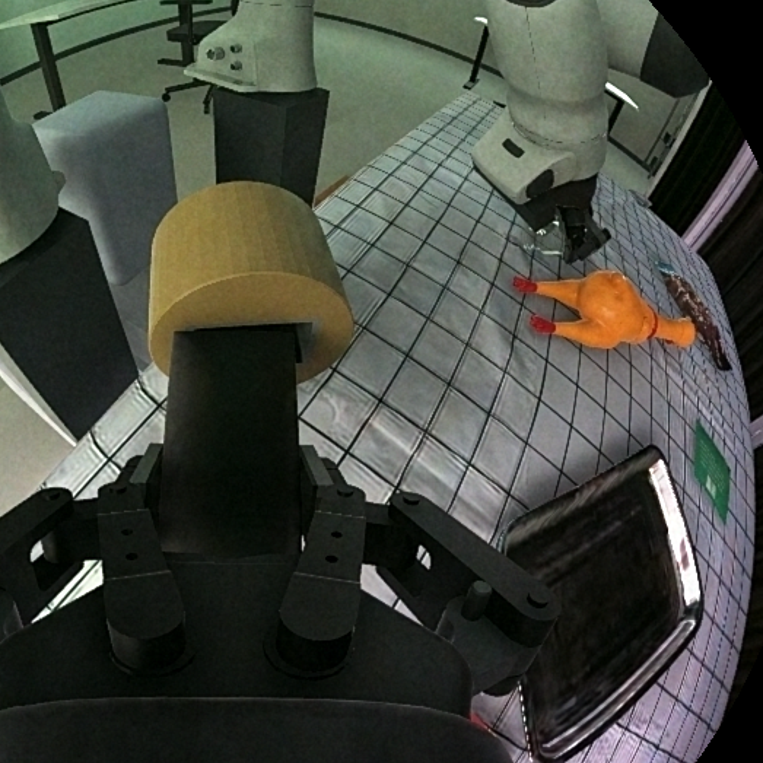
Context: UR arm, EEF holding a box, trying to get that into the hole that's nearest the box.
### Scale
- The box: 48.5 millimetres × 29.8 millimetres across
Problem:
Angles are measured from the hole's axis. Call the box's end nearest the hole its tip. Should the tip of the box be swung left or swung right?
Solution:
It should be swung left.
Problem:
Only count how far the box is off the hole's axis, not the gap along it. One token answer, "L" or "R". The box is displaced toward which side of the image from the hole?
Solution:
L
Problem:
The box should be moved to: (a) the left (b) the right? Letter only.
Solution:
b
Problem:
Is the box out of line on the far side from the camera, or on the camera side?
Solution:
On the camera side, 3.5 mm.
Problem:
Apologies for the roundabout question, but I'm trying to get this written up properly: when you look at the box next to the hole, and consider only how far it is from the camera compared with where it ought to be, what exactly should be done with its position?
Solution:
Move it farther from the camera
